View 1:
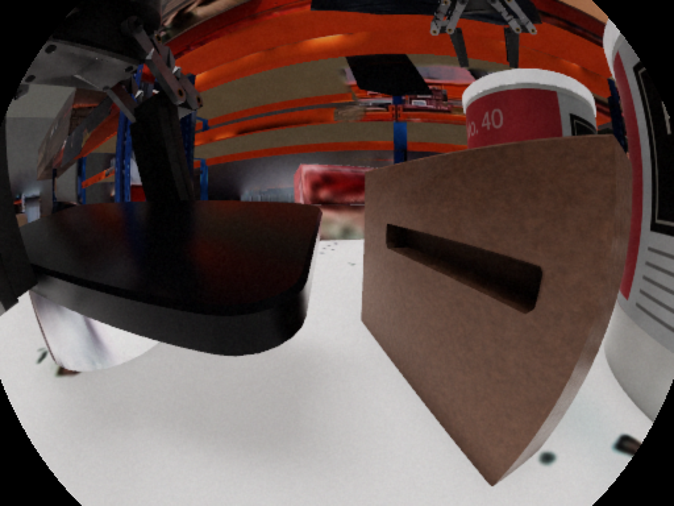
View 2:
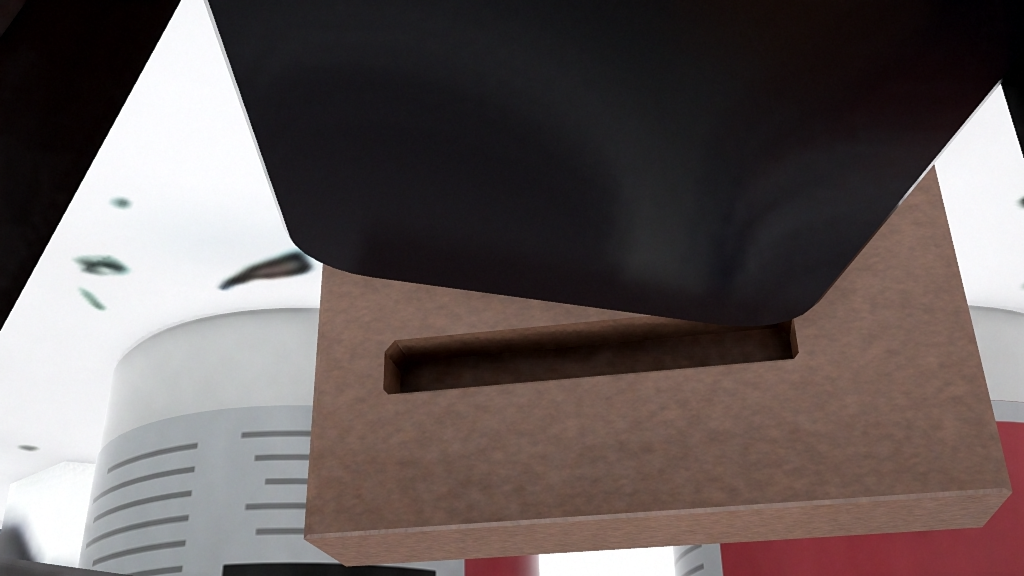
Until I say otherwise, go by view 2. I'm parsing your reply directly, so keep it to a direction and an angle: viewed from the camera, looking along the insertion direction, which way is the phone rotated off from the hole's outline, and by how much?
clockwise 9°
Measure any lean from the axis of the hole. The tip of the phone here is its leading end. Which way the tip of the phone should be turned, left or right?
It should be turned to the right.
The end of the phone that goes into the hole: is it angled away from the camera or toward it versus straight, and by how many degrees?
Away from the camera, 7°
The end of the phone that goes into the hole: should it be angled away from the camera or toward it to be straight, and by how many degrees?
Toward the camera, 7°
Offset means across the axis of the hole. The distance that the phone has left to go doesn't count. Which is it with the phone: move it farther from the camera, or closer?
Move it farther from the camera, 3.5 mm.
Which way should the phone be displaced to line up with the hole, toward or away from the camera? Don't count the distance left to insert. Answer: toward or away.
away
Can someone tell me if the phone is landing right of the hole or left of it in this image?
It's landing left of it.
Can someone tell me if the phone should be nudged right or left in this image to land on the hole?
It should be nudged right.
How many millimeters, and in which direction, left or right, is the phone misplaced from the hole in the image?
2.0 mm, left
